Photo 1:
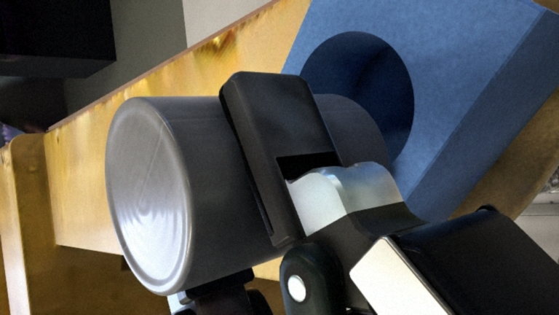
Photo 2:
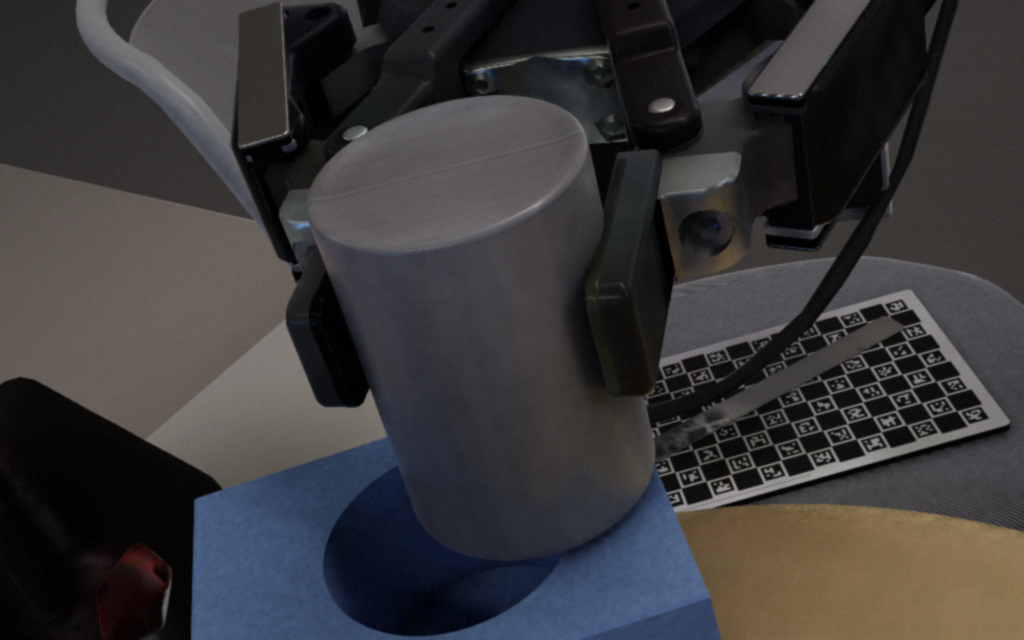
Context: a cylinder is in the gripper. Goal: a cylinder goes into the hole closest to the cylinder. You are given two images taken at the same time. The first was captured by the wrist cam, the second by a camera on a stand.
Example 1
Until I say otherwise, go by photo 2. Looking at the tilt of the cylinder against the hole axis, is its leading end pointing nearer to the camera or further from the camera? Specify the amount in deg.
0°
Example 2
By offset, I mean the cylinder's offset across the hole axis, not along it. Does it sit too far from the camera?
Yes.
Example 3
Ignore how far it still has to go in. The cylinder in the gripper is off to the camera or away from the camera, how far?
Away from the camera, 5 mm.
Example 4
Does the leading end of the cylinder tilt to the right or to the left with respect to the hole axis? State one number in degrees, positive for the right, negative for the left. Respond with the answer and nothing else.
-1
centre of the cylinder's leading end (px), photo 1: [331, 163]
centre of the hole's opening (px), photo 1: [346, 107]
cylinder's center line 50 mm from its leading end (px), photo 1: [190, 188]
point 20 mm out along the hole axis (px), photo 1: [300, 108]
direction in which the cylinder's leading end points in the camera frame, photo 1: [0.74, -0.11, 0.66]
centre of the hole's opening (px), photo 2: [447, 532]
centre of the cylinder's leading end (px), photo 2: [532, 470]
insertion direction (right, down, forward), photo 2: [0.25, 0.79, 0.56]
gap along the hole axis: 2 mm
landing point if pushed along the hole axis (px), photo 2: [535, 478]
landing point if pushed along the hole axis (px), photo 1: [335, 163]
